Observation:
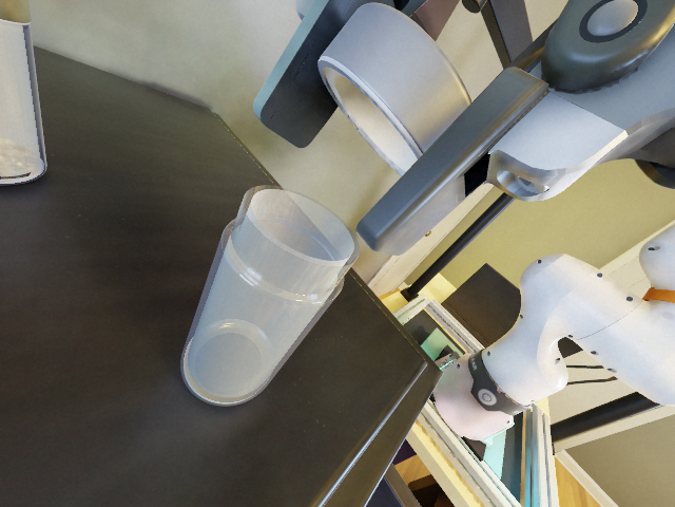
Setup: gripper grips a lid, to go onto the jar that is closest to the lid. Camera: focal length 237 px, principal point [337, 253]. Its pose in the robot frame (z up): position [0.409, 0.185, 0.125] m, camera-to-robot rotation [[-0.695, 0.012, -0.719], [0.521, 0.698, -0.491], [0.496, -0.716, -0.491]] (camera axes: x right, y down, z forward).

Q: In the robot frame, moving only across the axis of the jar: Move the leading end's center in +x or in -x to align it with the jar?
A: +x

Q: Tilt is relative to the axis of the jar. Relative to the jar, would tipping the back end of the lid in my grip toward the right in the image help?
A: No

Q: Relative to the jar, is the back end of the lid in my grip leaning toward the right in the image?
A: Yes

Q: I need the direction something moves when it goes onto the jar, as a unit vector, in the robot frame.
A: [0.00, 0.00, -1.00]

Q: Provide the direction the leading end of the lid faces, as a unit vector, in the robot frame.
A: [0.31, -0.02, -0.95]

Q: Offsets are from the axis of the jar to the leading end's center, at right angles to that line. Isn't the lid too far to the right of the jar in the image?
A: Yes

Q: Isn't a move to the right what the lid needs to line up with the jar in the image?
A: No

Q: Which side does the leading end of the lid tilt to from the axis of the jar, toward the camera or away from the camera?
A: toward

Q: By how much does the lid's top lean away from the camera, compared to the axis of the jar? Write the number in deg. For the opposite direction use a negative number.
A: 13

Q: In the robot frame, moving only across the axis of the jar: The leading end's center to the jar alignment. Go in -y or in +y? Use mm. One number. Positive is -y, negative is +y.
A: -0.9

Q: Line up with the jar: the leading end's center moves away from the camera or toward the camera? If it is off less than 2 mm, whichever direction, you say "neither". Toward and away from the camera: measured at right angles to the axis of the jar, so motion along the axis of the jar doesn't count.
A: toward

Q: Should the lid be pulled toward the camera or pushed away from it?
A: pulled
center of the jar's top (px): [292, 249]
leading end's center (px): [375, 135]
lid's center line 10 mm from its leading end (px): [403, 105]
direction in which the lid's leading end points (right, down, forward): [-0.70, 0.67, 0.25]
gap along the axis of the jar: 43.1 mm
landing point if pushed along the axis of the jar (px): [308, 247]
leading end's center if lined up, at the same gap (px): [360, 126]
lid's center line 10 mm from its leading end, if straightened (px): [398, 97]
